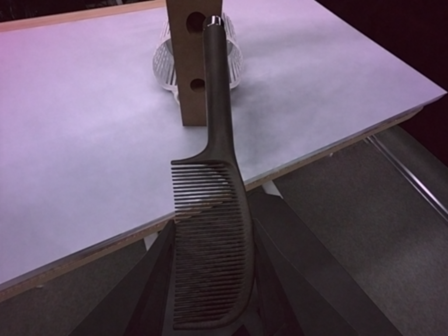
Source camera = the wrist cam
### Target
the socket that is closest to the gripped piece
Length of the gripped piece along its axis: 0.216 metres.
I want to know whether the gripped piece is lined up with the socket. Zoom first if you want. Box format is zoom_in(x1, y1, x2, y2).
zoom_in(130, 0, 280, 150)
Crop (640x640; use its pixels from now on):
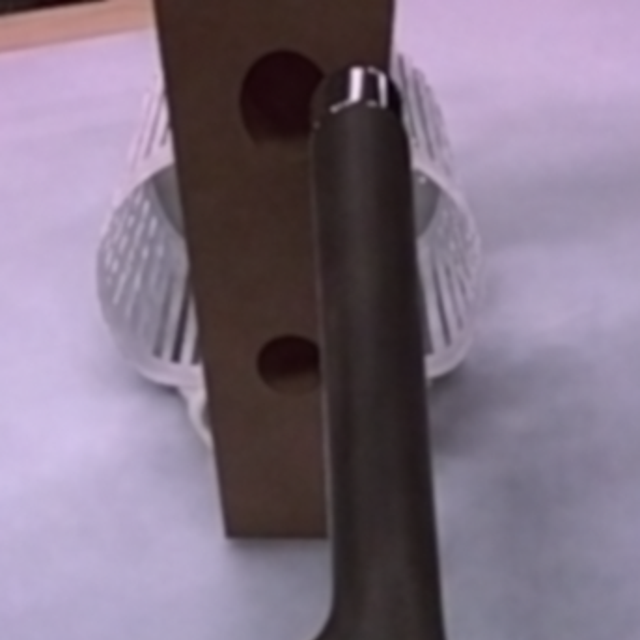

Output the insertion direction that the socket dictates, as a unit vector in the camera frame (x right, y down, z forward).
[-0.07, -0.89, 0.46]

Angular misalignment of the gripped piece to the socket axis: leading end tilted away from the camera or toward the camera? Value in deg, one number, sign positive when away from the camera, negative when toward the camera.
-16

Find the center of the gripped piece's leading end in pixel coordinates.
(358, 109)

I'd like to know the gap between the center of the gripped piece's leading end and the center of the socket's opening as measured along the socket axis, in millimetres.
20.3

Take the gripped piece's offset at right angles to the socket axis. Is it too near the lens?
Yes

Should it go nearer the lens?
No

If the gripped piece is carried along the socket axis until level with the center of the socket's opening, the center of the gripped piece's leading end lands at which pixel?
(353, 55)

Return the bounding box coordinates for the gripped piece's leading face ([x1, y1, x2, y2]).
[309, 60, 406, 153]

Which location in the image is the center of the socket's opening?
(288, 108)

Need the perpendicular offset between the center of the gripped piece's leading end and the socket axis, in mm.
16.7
